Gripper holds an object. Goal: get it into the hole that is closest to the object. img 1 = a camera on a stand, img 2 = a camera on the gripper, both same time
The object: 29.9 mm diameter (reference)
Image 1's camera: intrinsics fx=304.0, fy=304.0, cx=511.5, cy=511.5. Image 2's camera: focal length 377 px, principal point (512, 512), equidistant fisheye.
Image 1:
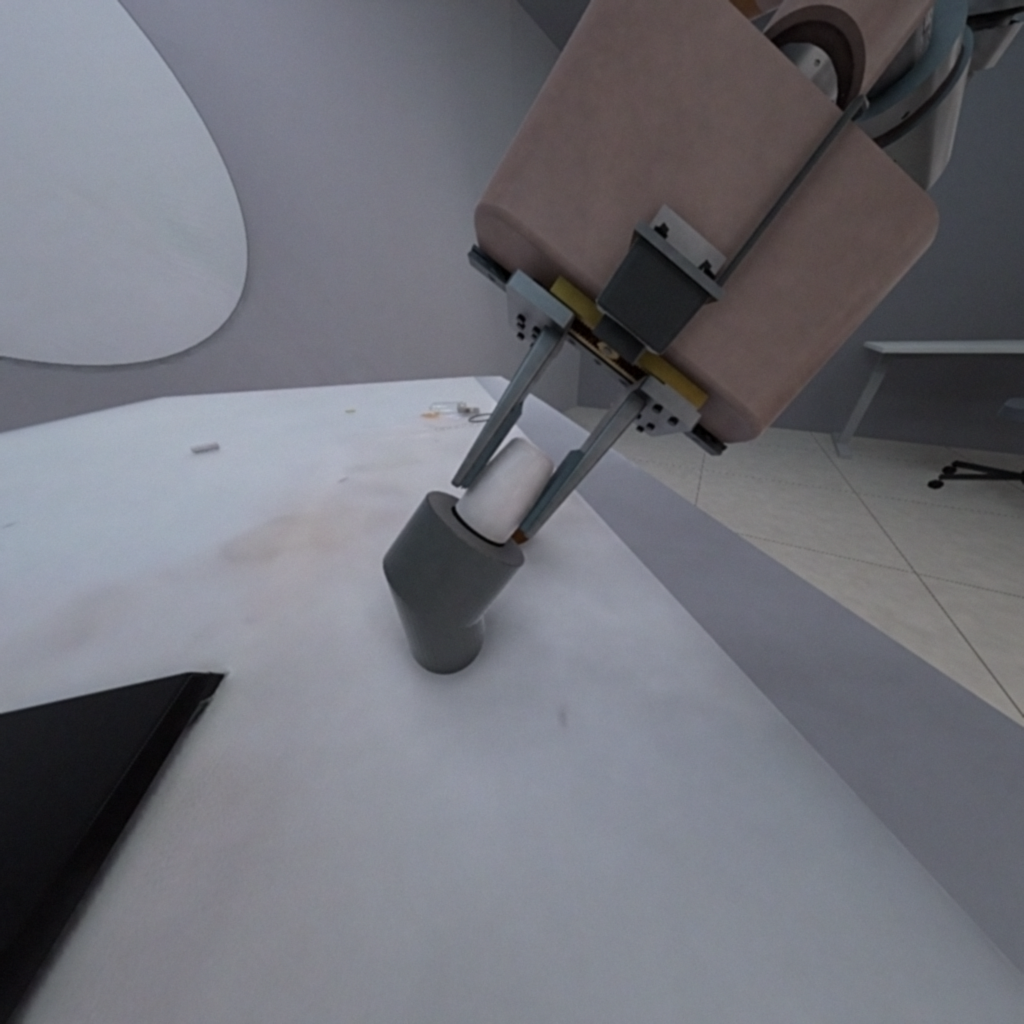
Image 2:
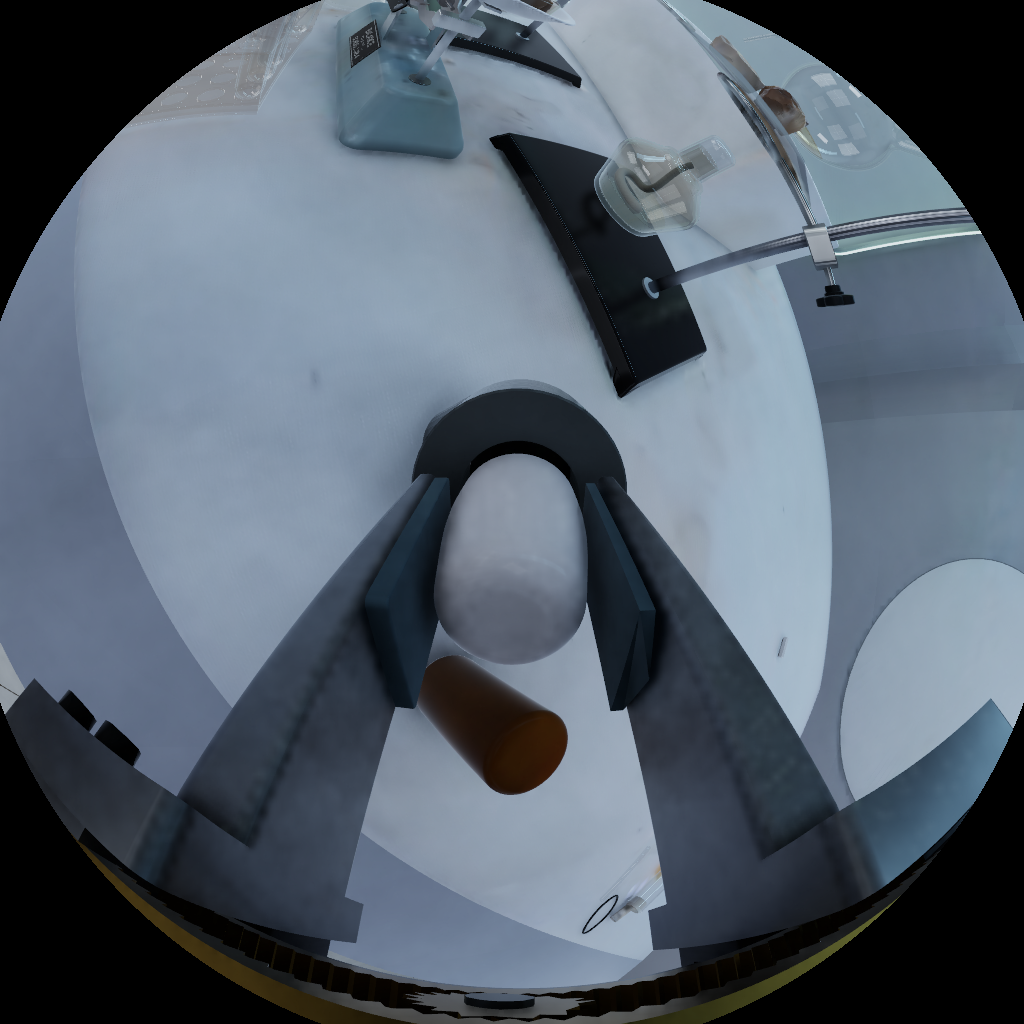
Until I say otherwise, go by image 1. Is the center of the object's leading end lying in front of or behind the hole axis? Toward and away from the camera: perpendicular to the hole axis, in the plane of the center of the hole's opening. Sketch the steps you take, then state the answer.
Image 1: leading end at (481, 523), hole at (478, 526)
Image 2: leading end at (517, 510), hole at (518, 500)
Let g be the gap along the axis, d the offset away from image 1's camera, and s the offset to the right in image 1
s ≈ 0.1 mm
In image 1 it looks 1.8 mm out along the axis: 0.96 g + 0.27 d = 1.8
In image 2 it looks 2.5 mm out along the axis: 0.37 g + 0.93 d = 2.5
Solving: g = 1.3 mm, d = 2.2 mm
Answer: Behind
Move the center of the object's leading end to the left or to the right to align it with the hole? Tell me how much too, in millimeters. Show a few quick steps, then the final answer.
Leading end at (481, 523), hole at (478, 526)
Gap along the axis ≈ 1.2 mm
Pushed straight in, it lands at (479, 525)
Its miss has a component of 0.1 px to the right
Scale that way ≈ 2.1 px/mm
Offset = 0.1 / 2.1 = 0.0 mm
Answer: 0.0 mm
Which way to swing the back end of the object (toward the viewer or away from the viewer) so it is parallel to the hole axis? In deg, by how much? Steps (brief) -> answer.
If it were straight, the object would be seen about 75° from end-on
It's seen about 73° from end-on
Its back end leans 75 - 73 = 2° toward the viewer, so its leading end points away from the viewer
Answer: 2° away
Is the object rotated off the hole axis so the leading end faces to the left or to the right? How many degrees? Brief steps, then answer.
Leading end at (481, 523)
30 mm back along its center line: (519, 473)
If it were straight, that would be at (518, 472)
The difference has a component of 0.8 px to the right
At about 2.16 px/mm, that's 0.8 / 2.16 = 0.4 mm
Its back end leans asin(0.4 / 30) = 1° that way, so its leading end points to the left
Answer: 1° left
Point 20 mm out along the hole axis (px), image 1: (503, 492)
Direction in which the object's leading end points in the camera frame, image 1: [-0.61, 0.77, 0.20]
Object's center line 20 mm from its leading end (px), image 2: (514, 547)
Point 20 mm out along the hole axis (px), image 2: (516, 537)
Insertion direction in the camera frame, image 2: [0.04, -0.40, 0.92]
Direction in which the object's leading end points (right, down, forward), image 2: [0.05, -0.37, 0.93]
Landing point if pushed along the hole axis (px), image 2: (517, 508)
